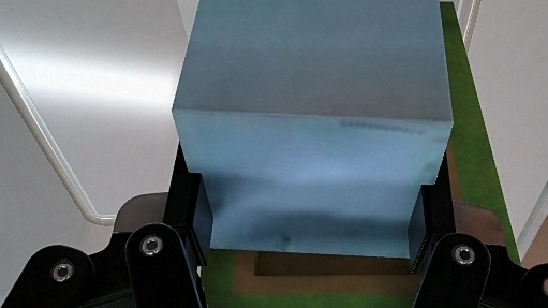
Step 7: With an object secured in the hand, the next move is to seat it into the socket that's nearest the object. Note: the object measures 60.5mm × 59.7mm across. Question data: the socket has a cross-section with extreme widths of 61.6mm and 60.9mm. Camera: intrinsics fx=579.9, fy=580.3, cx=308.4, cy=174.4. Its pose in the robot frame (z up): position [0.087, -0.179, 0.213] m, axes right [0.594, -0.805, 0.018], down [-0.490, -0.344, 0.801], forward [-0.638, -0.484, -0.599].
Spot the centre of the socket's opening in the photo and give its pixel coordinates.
[350, 190]

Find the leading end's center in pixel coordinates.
[315, 171]

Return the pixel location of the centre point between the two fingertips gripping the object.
[314, 121]

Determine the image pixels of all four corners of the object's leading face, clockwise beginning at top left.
[235, 98], [403, 105], [412, 259], [209, 249]

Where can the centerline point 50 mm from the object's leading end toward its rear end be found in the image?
[317, 55]

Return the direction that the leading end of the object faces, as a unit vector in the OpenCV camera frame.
[0.00, 0.58, 0.81]

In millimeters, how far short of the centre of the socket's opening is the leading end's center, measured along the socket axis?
6 mm

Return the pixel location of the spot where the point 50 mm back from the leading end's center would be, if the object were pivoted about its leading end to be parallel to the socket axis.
[317, 52]

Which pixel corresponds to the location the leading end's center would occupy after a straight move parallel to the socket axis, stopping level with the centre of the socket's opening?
[314, 181]

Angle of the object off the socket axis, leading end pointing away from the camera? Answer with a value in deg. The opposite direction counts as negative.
1

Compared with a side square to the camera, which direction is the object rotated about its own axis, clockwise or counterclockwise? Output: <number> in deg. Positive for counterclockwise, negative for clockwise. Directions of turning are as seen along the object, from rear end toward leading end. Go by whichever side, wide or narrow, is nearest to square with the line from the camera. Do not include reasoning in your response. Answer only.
-2

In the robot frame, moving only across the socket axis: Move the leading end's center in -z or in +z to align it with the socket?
+z

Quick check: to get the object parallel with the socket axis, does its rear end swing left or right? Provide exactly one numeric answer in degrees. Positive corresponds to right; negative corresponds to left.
0

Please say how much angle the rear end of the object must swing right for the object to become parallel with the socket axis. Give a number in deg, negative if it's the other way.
0

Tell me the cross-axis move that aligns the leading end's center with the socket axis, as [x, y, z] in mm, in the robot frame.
[6.9, -9.4, 3.6]

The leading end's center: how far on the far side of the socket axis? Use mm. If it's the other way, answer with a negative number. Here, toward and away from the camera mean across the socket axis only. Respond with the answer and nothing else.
2

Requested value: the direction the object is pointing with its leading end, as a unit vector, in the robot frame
[-0.81, -0.59, -0.02]

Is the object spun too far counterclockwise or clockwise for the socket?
Clockwise

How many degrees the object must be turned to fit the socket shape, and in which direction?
4° counterclockwise
